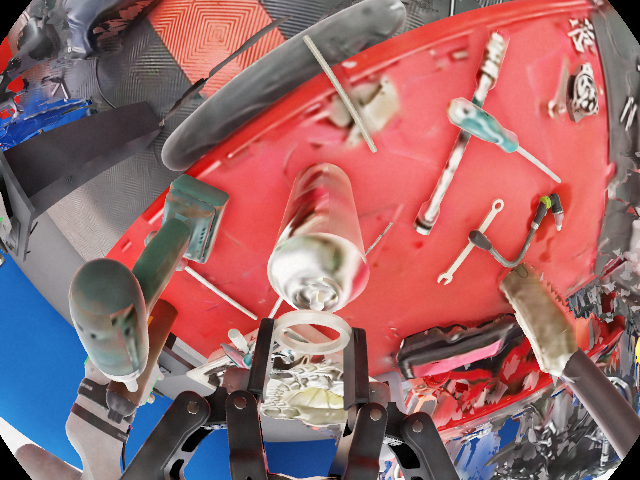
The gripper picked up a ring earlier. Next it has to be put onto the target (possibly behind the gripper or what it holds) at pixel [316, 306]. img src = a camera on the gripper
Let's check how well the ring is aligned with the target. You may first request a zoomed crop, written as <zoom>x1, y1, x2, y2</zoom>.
<zoom>250, 260, 370, 380</zoom>
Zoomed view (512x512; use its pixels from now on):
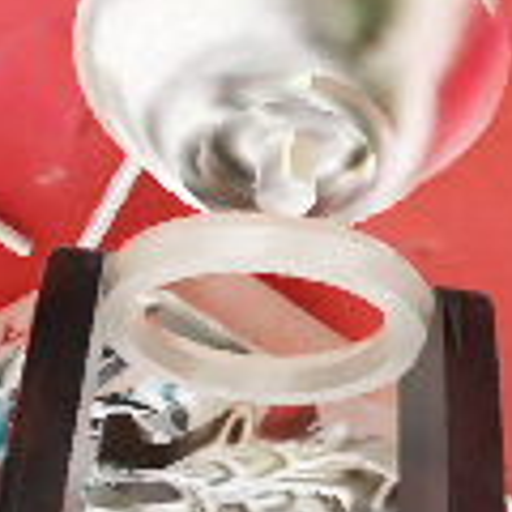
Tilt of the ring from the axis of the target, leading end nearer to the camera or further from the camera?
Nearer
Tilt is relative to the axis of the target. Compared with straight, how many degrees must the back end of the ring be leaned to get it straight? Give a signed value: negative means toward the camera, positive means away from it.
-7.1°
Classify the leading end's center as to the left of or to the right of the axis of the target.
Left
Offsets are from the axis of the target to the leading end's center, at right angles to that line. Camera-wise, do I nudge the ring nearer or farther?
farther
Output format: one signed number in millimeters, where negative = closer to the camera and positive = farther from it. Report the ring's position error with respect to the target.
-2.5
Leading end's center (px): [264, 299]
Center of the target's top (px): [284, 197]
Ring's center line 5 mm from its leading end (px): [261, 335]
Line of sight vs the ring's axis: 61.0°
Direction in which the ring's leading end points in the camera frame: [0.05, -0.65, 0.76]
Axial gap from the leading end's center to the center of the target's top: 18.8 mm
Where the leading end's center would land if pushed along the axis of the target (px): [270, 184]
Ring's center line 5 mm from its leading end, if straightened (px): [262, 332]
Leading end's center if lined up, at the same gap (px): [279, 311]
